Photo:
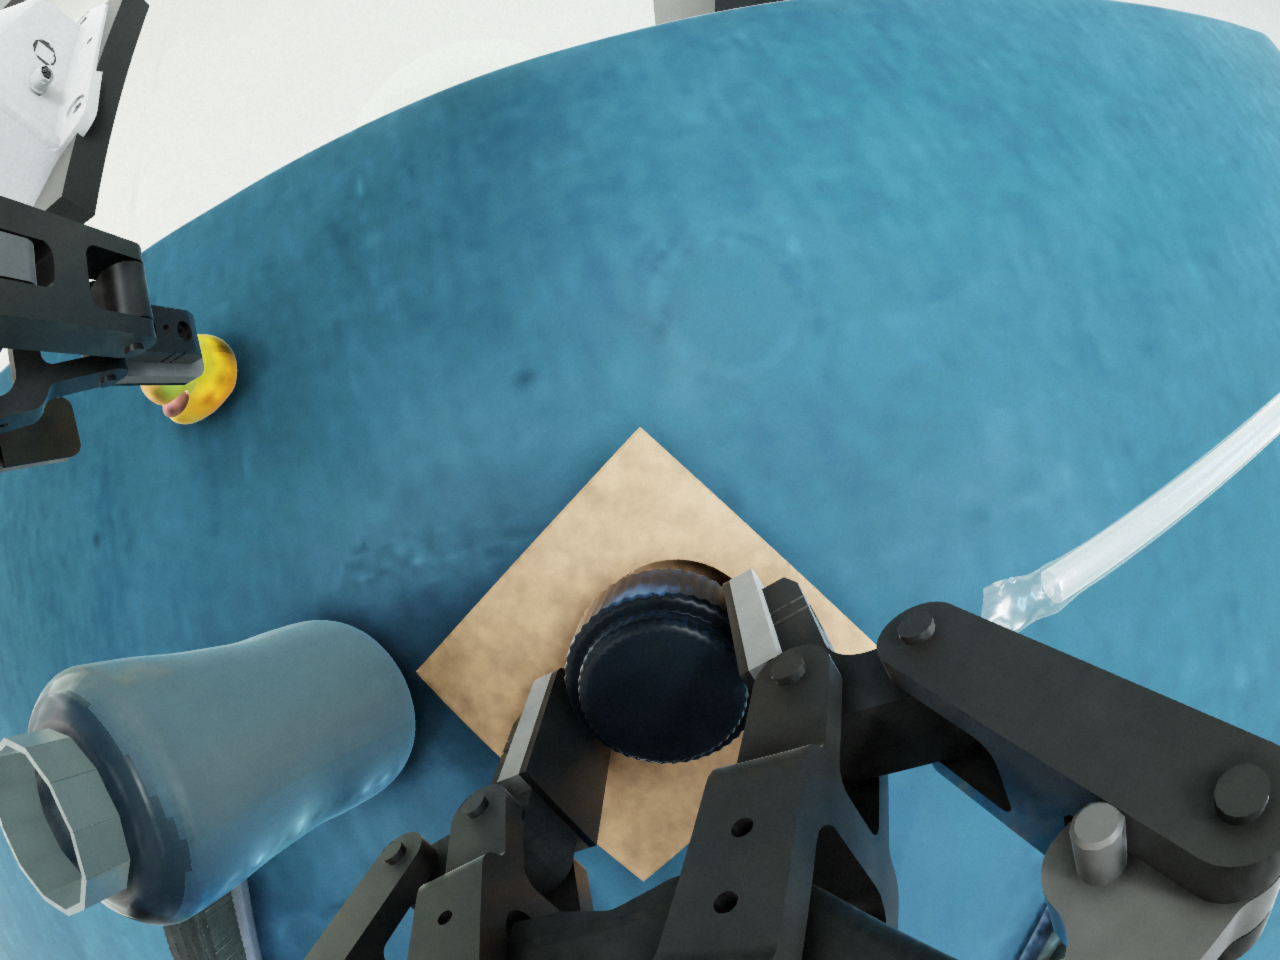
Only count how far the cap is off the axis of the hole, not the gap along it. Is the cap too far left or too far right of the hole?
left
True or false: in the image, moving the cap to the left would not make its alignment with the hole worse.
False
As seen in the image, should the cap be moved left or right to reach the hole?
Right
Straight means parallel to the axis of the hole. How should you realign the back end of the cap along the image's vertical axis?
Tilt it up
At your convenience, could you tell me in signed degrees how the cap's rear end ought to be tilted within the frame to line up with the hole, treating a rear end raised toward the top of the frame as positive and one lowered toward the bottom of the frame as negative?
+18°
